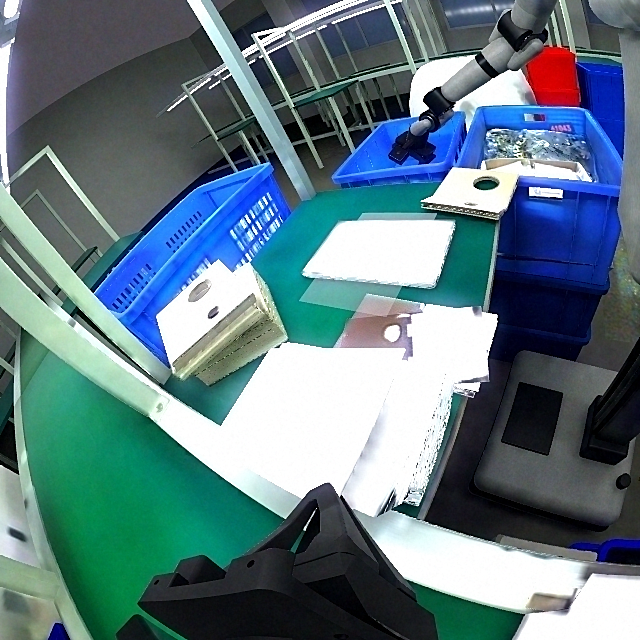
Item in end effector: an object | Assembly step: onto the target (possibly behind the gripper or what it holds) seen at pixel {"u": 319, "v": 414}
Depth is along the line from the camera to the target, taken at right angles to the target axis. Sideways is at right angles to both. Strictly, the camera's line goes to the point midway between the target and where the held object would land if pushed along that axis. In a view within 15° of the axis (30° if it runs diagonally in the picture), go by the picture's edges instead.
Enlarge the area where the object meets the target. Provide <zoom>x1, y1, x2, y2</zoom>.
<zoom>120, 210, 500, 590</zoom>
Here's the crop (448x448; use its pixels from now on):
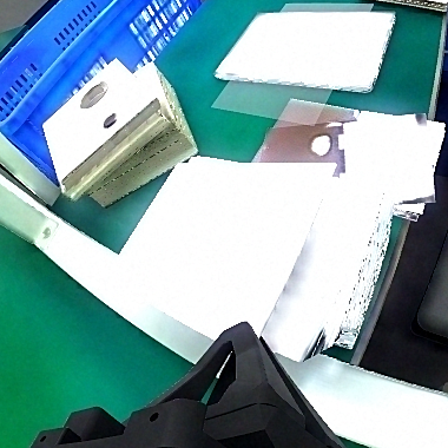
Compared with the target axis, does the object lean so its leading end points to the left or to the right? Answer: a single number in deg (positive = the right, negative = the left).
3
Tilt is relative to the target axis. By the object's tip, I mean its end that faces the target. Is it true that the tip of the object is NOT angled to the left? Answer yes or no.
yes
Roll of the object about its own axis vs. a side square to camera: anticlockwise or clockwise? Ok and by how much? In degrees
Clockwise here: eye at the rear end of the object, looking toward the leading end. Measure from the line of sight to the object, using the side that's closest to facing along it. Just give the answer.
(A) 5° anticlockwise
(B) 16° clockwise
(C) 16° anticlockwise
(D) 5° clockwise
C
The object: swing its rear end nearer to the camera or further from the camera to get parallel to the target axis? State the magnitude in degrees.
15° nearer
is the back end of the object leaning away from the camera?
yes
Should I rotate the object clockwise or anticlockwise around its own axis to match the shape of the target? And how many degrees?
1° clockwise
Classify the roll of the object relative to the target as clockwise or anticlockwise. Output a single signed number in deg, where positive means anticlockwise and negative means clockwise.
1
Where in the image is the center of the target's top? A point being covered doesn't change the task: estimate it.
[235, 240]
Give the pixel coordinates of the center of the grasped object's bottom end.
[202, 233]
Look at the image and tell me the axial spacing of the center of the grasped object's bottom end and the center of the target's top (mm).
23.6
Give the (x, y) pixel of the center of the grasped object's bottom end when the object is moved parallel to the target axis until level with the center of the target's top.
[218, 248]
